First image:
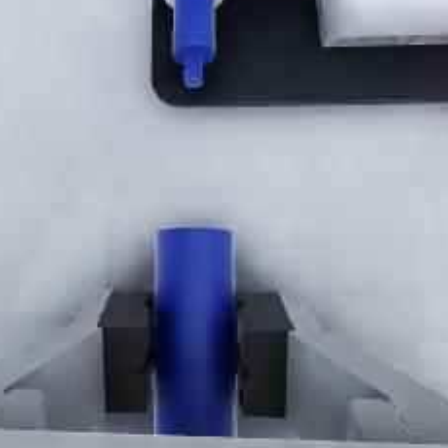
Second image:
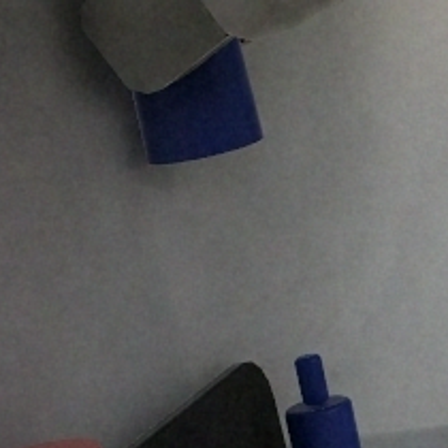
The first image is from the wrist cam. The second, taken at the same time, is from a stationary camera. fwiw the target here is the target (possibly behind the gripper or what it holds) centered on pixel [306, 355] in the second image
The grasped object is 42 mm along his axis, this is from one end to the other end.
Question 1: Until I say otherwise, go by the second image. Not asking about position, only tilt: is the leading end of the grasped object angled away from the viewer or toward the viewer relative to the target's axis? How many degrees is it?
0°
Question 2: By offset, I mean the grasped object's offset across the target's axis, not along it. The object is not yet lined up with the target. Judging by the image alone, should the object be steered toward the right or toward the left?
Toward the right
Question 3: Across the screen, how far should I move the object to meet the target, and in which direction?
8.0 mm to the right
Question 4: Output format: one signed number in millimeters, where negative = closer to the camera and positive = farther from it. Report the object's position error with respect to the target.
3.3
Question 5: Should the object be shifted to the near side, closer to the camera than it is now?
Yes
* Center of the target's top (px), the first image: (193,84)
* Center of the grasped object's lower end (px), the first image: (194,232)
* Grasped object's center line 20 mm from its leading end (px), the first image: (194,322)
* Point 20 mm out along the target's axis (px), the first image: (193,161)
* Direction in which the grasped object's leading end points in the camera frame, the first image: [0.01, -0.95, 0.31]
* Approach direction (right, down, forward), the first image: [0.01, -0.95, 0.30]
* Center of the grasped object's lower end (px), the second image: (205,149)
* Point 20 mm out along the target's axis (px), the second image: (278,235)
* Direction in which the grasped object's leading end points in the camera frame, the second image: [0.21, 0.95, 0.22]
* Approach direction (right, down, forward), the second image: [0.21, 0.95, 0.23]
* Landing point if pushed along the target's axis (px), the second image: (257,363)
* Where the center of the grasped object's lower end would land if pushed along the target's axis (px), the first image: (193,100)
